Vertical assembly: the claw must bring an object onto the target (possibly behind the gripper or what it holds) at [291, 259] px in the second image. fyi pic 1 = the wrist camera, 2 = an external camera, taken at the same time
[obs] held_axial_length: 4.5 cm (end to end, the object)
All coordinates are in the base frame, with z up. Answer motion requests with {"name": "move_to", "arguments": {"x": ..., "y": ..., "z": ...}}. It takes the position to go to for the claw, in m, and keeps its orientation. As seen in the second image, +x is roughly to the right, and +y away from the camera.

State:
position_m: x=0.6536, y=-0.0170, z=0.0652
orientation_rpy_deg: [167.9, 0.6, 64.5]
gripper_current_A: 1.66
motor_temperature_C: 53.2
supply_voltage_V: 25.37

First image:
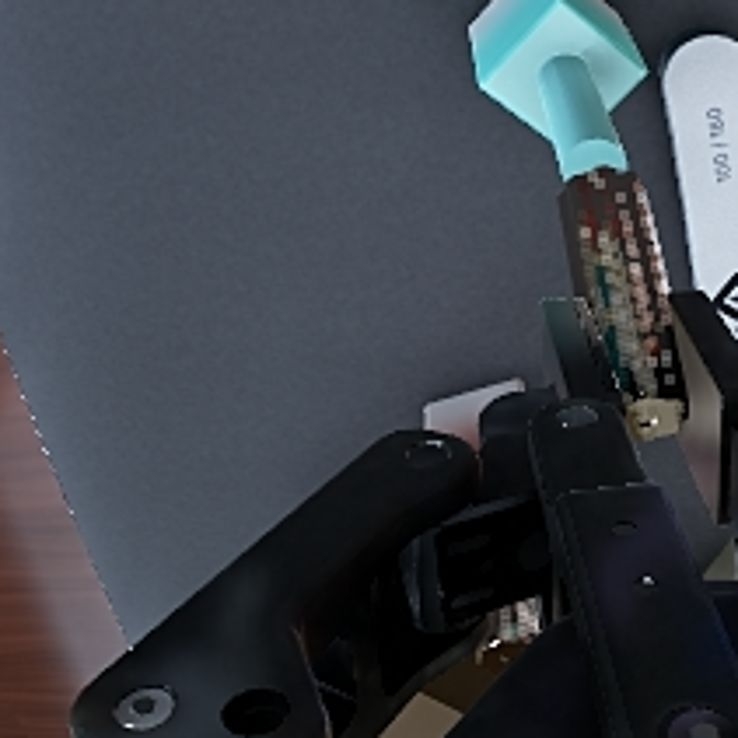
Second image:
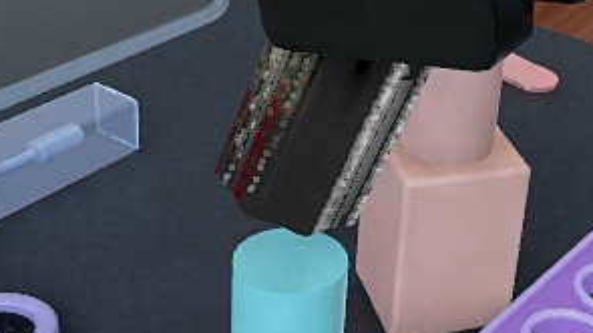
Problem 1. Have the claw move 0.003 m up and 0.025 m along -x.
{"name": "move_to", "arguments": {"x": 0.6286, "y": -0.0170, "z": 0.0682}}

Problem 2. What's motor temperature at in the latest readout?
53.2 C

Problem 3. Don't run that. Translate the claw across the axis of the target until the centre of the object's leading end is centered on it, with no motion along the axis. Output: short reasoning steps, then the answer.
Now at x=0.6536, y=-0.0170, z=0.0652
Move by x=0.0002, y=0.0004, z=0.0000
x: 0.6536 + 0.0002 = 0.6538
y: -0.0170 + 0.0004 = -0.0166
z: 0.0652 + 0.0000 = 0.0652
Final answer: {"name": "move_to", "arguments": {"x": 0.6538, "y": -0.0166, "z": 0.0652}}
